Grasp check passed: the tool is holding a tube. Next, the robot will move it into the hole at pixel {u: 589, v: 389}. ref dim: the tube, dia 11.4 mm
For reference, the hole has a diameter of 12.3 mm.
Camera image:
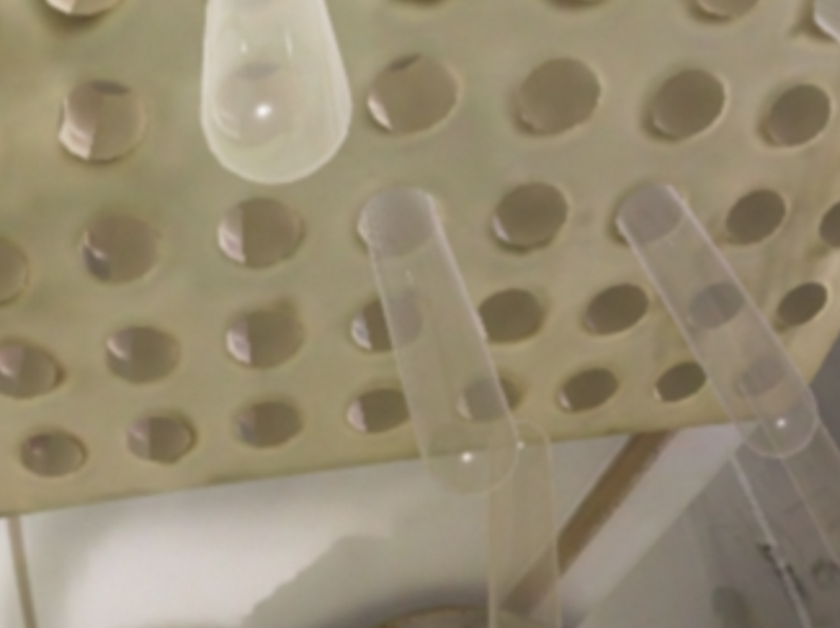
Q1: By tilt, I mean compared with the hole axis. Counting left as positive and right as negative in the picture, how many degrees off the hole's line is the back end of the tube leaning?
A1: 14°
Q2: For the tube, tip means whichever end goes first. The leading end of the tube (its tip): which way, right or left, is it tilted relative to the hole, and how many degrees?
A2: Right, 14°
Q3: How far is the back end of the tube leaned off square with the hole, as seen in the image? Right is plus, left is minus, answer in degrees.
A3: -14°
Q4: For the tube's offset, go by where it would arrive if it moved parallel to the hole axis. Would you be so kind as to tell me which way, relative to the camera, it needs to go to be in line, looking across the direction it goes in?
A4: Away from the camera
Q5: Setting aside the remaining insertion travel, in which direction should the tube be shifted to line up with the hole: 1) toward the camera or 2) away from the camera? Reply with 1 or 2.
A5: 2
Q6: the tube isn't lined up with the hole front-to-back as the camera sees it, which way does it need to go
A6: back, away from the camera
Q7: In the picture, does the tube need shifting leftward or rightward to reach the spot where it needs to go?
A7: It needs shifting rightward.
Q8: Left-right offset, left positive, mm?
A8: 15.2 mm
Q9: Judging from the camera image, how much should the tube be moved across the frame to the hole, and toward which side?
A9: 15.2 mm toward the right
